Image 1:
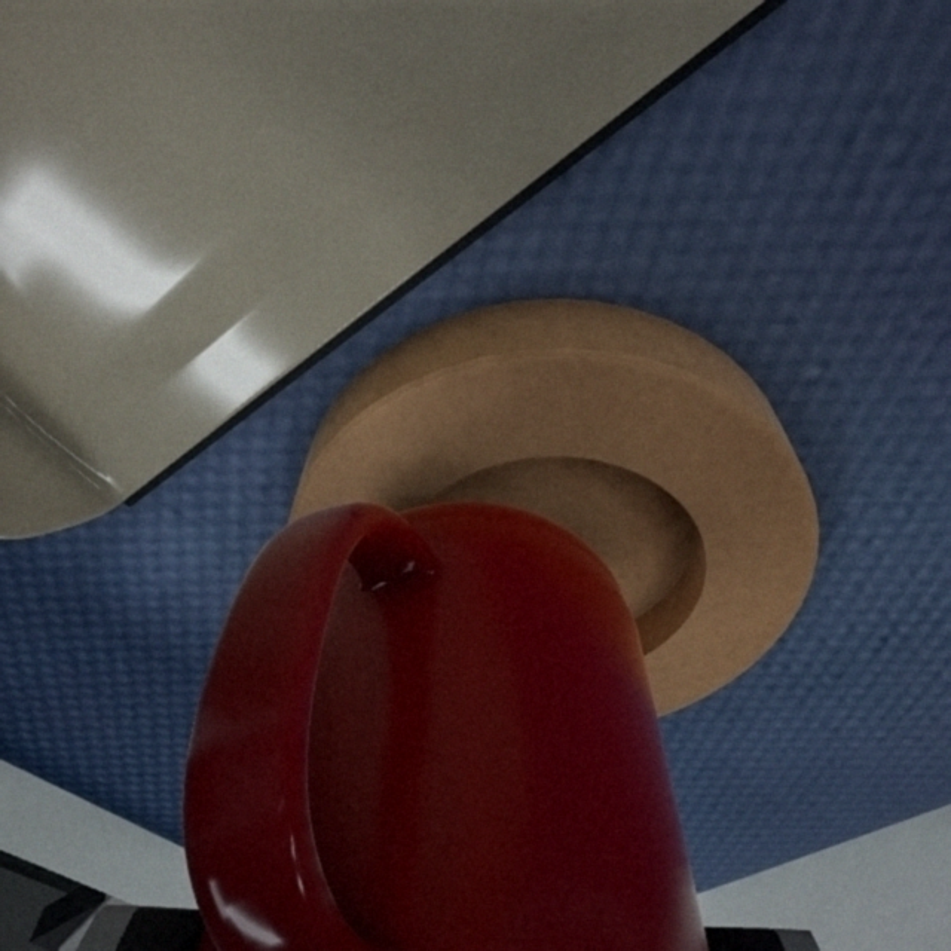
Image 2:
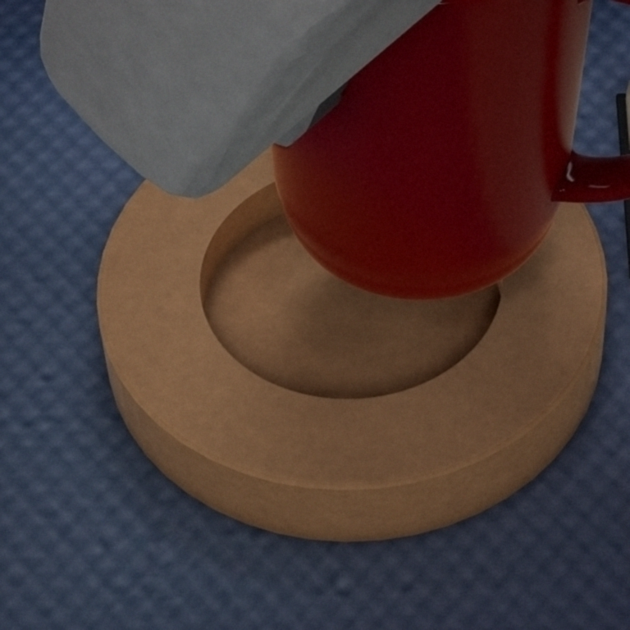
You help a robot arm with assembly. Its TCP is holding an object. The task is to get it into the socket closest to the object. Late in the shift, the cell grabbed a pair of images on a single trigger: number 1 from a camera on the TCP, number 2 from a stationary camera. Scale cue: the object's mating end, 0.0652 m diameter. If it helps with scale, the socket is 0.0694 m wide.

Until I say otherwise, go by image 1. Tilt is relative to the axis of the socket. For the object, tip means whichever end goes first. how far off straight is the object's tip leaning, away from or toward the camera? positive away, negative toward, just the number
+2°
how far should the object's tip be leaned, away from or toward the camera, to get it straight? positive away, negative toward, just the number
-2°
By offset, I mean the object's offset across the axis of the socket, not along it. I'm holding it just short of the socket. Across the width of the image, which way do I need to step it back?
To the right.
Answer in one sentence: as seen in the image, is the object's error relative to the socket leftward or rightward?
Its error is leftward.
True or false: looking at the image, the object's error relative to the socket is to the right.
False
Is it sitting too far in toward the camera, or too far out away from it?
Too far in toward the camera
